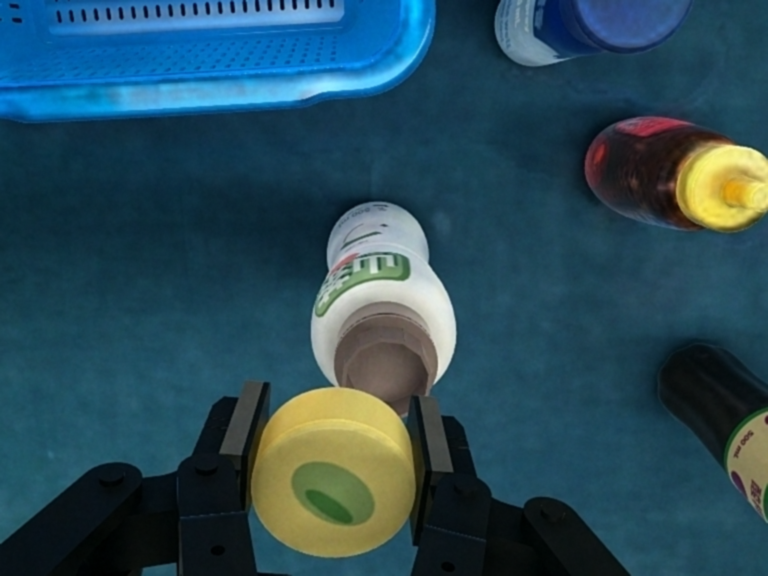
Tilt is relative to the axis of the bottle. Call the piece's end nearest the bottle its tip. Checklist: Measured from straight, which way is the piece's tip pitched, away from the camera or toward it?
The tip is pitched 4° toward the camera.
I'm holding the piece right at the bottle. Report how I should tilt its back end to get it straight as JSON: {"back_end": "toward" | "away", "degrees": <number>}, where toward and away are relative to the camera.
{"back_end": "toward", "degrees": 4}
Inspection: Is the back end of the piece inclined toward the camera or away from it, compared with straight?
The back end is inclined 4° away from the camera.
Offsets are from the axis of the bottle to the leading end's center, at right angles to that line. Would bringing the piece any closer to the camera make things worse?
Yes
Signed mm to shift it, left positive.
-16.0 mm
